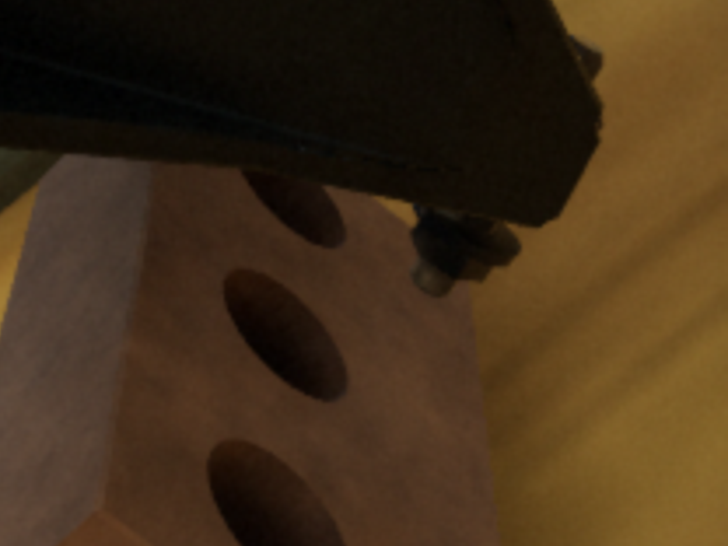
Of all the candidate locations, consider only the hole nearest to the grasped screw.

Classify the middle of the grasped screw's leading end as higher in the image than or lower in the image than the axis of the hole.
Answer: lower
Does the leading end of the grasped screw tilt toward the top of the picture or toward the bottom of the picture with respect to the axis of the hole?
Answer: down
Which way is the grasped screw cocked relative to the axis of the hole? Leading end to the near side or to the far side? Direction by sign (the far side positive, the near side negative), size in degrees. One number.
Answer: +1
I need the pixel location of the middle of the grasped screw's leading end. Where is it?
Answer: (427, 285)
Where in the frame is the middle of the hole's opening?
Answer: (285, 333)
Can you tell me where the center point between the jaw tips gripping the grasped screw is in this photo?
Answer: (598, 73)
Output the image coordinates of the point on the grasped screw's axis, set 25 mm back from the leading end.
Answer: (573, 65)
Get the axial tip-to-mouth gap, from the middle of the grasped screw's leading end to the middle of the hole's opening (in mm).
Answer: 14.2 mm
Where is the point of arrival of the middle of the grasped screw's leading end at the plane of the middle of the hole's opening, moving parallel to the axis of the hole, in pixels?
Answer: (322, 374)
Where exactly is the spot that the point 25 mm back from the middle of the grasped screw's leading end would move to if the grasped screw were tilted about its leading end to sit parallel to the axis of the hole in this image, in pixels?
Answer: (633, 111)
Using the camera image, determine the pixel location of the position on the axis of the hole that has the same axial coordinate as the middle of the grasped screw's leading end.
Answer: (388, 243)
